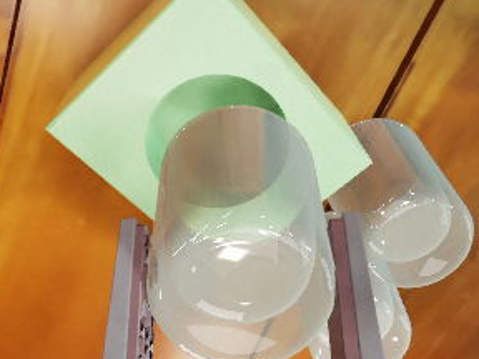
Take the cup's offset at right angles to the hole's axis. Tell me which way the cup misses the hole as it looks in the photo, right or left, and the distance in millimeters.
Right, 5.2 millimeters
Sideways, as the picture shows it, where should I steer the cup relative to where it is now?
Further left
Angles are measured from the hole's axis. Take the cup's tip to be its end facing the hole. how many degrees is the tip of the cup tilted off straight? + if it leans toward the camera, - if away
-4°
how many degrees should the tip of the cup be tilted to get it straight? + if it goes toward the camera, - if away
+4°
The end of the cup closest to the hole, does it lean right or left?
It leans right.
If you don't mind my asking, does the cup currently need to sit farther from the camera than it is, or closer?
closer
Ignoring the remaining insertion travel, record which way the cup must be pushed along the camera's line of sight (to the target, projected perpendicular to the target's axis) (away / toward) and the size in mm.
Toward, 2.6 mm
